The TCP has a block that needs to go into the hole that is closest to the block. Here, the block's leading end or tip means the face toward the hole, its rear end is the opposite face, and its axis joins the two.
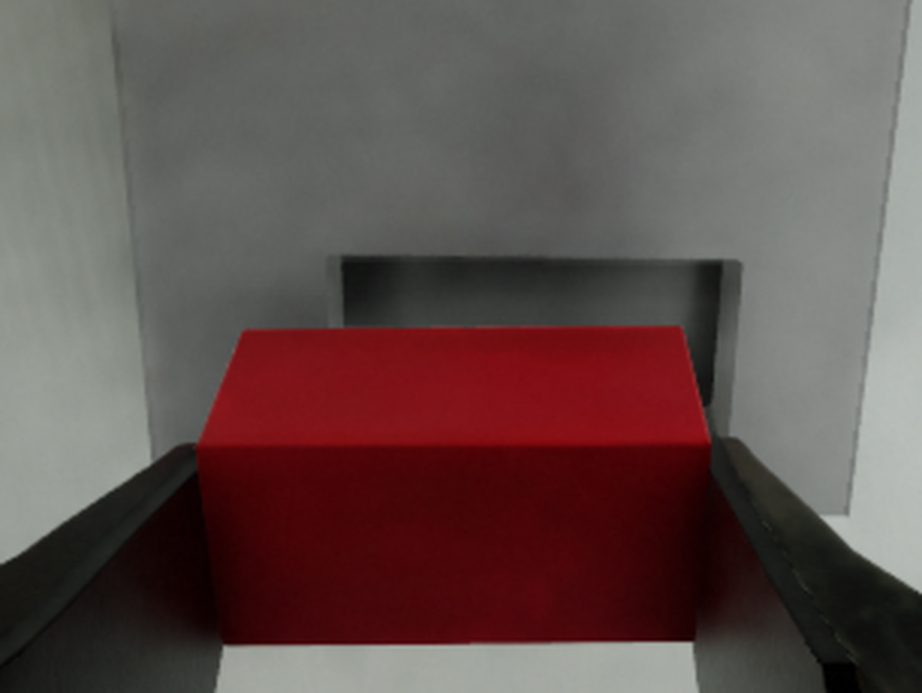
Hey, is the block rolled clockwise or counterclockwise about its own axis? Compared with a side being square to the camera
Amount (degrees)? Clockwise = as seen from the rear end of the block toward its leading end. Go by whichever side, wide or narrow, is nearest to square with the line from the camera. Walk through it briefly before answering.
Across its leading end, its midline runs from [251, 420] to [678, 417]
Square to the camera, that would run from [250, 406] to [677, 431]
So it's rolled about 5° counterclockwise
Answer: counterclockwise, 5°
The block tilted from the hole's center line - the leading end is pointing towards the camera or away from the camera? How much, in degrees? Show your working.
If it were straight, the block would be seen about 26° from end-on
It's seen about 31° from end-on
Its rear end leans 31 - 26 = 5° away from the camera, so its leading end points towards the camera
Answer: towards, 5°
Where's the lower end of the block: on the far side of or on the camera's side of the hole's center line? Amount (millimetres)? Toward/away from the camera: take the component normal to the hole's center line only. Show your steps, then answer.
Leading end at [464, 419], hole at [532, 358]
Gap along the axis ≈ 19.4 mm
Pushed straight in, it lands at [469, 353]
Its miss has a component of 3.8 px towards the camera
Scale that way ≈ 7.03 px/mm
Offset = 3.8 / 7.03 = 0.5 mm
Answer: camera's side, 0.5 mm
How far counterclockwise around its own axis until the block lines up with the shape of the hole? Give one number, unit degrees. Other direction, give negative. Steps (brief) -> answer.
Across its leading end, its midline runs from [251, 420] to [678, 417]
Matched to the hole, that would run from [250, 416] to [678, 421]
So it's rolled about 1° counterclockwise
Answer: -1
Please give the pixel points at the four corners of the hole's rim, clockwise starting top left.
[325, 254], [743, 260], [727, 455], [333, 451]
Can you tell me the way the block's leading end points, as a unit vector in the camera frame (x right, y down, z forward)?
[-0.01, -0.45, 0.90]
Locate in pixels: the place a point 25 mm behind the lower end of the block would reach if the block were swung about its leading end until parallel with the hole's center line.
[457, 529]
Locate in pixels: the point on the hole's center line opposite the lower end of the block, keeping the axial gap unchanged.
[535, 424]
